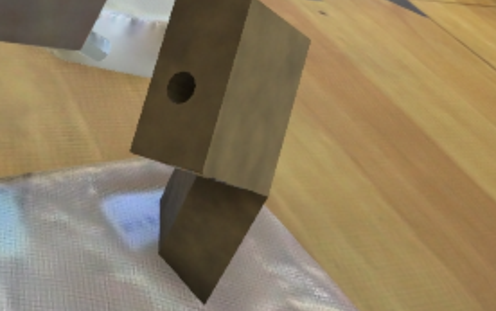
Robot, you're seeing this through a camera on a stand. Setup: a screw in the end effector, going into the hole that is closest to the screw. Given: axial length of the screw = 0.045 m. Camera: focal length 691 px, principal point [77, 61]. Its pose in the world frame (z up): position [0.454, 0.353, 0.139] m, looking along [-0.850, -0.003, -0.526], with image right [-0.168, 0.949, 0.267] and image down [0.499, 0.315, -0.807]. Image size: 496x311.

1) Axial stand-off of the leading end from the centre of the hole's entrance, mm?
26.4 mm
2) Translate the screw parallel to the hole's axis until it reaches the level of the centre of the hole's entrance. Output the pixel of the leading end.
[180, 88]
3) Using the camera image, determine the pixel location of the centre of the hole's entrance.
[180, 87]
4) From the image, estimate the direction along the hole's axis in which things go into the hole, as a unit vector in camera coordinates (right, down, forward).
[0.65, 0.29, 0.70]
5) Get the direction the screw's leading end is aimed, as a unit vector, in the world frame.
[-0.50, 0.73, -0.45]
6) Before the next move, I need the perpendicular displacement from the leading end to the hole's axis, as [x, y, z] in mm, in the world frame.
[-0.2, 0.0, 0.2]
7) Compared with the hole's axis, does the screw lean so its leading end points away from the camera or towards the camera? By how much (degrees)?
Hard to tell from this view: somewhere between 18 degrees towards and 12 degrees away. A closer look or another angle would help.
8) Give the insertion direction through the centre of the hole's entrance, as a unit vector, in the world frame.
[-0.56, 0.71, -0.43]
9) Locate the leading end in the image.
[102, 50]
